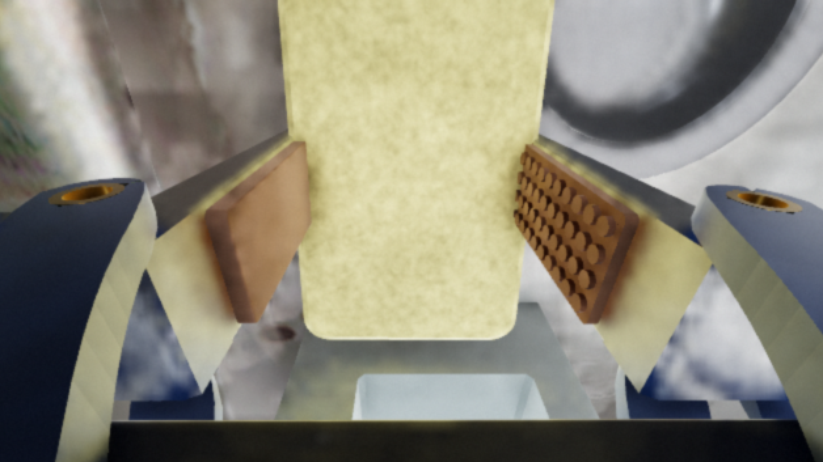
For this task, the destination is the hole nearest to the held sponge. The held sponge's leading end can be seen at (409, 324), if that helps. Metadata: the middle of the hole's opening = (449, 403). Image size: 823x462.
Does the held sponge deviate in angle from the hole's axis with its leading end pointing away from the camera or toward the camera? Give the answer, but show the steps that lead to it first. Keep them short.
If it were straight, the held sponge would be seen about 45° from end-on
It's seen about 59° from end-on
Its rear end leans 59 - 45 = 14° away from the camera, so its leading end points toward the camera
Final answer: toward
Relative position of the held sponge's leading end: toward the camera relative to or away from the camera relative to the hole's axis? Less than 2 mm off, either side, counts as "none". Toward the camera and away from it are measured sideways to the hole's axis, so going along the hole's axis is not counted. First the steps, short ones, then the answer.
Leading end at (409, 324), hole at (449, 403)
Gap along the axis ≈ 27.1 mm
Pushed straight in, it lands at (408, 378)
Its miss has a component of 20.1 px away from the camera
Scale that way ≈ 2.56 px/mm
Offset = 20.1 / 2.56 = 7.9 mm
Final answer: away
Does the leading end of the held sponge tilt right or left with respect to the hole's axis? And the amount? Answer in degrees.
right, 1 deg
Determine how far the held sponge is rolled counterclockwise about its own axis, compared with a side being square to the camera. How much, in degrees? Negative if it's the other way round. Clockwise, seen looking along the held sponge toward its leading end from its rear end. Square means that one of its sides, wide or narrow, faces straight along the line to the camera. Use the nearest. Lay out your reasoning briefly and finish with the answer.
Across its leading end, its midline runs from (321, 323) to (496, 324)
Square to the camera, that would run from (322, 322) to (497, 326)
So it's rolled about 2° counterclockwise
Final answer: 2
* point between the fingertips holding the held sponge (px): (411, 164)
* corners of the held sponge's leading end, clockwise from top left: (327, 308), (488, 309), (506, 342), (313, 342)
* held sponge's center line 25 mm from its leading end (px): (410, 251)
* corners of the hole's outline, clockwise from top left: (358, 374), (531, 373), (557, 438), (349, 438)
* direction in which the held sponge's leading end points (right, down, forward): [-0.01, 0.96, 0.28]
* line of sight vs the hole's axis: 34 deg
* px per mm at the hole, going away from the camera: 2.8
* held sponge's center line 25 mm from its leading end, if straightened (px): (410, 259)
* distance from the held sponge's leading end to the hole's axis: 16.6 mm
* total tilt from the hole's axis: 13 deg
